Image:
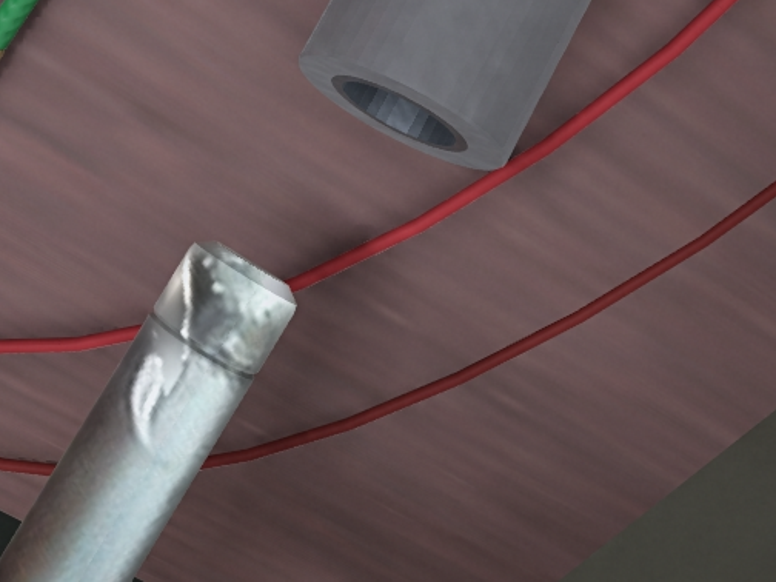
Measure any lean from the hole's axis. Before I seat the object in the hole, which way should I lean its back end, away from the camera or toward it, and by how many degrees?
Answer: Toward the camera, by 5 degrees.
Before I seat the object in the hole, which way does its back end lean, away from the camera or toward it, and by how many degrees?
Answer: Away from the camera, by 5 degrees.
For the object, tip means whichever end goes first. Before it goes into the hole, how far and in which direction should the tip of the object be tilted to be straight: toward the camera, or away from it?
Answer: 5° away from the camera
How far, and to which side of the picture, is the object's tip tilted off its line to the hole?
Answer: 3° to the right
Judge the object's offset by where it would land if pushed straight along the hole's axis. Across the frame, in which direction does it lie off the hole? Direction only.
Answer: left
